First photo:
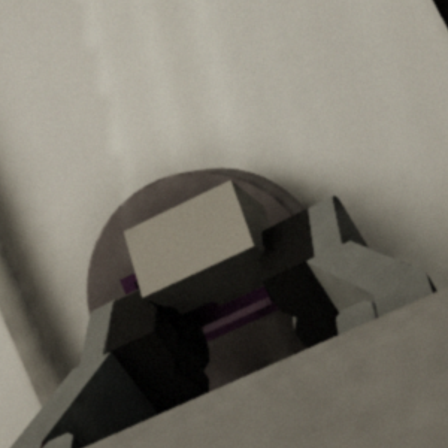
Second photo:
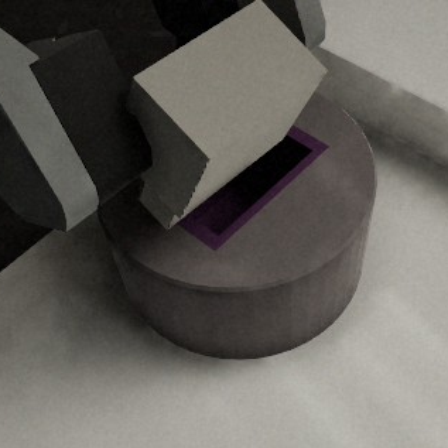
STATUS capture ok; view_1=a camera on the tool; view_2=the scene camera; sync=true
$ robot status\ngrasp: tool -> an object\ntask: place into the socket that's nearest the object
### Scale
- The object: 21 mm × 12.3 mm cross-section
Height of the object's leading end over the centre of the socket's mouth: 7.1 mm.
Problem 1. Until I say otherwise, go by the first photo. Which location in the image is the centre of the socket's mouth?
(202, 292)
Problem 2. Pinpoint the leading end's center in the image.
(243, 272)
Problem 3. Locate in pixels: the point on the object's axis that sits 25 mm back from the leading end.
(188, 239)
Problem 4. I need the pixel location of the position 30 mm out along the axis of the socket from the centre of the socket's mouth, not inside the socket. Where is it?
(169, 319)
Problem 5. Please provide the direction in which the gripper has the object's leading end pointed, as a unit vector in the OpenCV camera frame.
[0.41, 0.37, 0.83]
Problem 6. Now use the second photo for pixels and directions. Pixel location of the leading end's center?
(188, 179)
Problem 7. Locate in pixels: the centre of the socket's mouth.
(234, 169)
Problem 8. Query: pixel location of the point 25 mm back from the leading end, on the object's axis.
(234, 78)
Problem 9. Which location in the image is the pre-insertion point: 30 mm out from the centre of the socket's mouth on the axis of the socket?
(218, 7)
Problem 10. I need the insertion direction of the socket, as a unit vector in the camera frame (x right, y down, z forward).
[0.04, 0.51, 0.86]
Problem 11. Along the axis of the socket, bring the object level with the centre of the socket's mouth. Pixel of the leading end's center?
(193, 209)
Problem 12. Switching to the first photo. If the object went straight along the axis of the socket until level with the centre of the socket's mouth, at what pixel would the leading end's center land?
(248, 267)
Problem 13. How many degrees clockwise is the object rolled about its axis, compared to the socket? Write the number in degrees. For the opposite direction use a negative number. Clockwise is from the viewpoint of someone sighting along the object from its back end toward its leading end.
+1
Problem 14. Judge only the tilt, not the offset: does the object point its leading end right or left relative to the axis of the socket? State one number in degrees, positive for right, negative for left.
+14
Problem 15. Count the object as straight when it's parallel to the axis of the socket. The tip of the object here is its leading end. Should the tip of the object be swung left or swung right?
It should be swung left.
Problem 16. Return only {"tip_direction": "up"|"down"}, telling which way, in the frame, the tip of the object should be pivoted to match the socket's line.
{"tip_direction": "up"}
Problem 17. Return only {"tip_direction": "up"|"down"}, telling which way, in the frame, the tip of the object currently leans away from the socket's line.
{"tip_direction": "down"}
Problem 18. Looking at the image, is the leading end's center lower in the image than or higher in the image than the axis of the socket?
Higher
